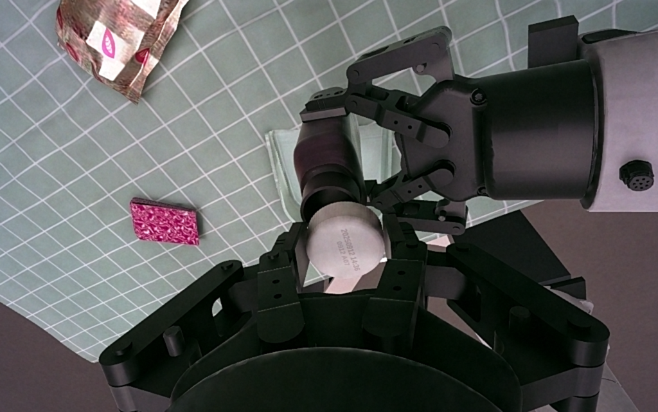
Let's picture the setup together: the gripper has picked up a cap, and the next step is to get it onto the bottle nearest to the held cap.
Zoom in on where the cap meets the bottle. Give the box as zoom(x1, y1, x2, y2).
zoom(280, 140, 420, 280)
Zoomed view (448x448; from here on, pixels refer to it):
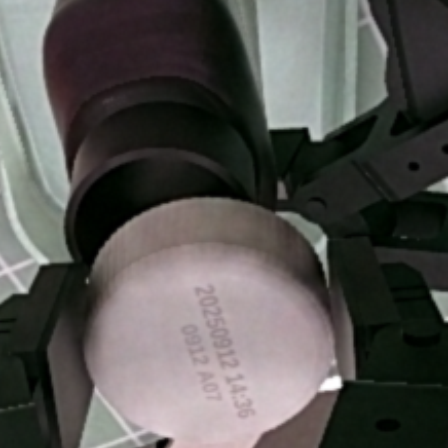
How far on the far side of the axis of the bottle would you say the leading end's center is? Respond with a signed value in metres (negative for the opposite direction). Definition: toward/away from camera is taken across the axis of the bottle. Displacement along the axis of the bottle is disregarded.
0.0059
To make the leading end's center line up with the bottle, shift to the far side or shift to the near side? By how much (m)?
near side, 0.0059 m
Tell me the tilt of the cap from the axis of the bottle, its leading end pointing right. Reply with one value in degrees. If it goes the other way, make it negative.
-1
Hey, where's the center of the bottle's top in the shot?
(160, 232)
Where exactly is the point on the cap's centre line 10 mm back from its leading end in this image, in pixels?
(208, 333)
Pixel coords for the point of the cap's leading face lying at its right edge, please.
(326, 298)
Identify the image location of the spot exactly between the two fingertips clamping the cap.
(209, 315)
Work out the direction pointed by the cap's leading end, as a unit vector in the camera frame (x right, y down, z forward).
[0.02, -0.54, 0.84]
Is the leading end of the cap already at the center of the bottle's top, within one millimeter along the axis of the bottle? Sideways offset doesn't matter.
no
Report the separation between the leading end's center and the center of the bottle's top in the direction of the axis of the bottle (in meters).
0.0108 m
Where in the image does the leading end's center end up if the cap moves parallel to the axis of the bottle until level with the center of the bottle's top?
(206, 260)
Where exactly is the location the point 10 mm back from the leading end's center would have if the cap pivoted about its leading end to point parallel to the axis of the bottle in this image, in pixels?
(206, 333)
